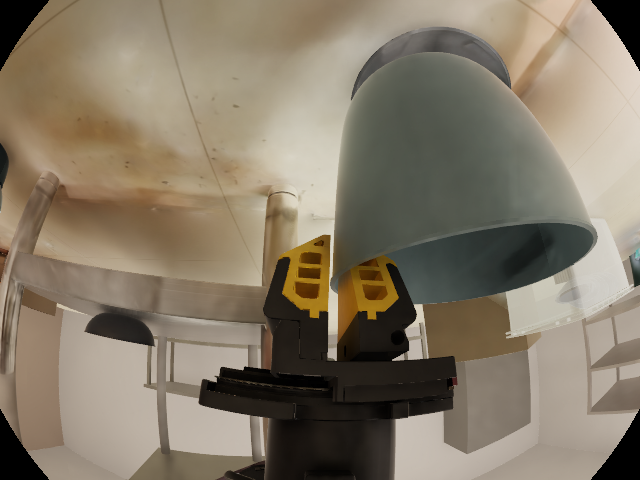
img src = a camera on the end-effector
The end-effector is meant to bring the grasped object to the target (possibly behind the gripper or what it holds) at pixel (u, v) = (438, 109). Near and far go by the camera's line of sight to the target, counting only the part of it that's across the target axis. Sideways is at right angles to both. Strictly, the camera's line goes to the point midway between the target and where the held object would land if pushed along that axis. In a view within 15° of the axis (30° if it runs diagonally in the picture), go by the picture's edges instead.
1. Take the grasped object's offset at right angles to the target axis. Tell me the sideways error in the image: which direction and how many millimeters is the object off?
Left, 15.9 mm
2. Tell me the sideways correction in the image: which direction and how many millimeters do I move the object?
Right, 15.9 mm
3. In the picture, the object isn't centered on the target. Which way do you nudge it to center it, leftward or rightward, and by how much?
Rightward, 15.9 mm
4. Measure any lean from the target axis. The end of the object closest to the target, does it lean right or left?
It leans right.
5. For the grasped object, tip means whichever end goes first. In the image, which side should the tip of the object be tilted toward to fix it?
Left
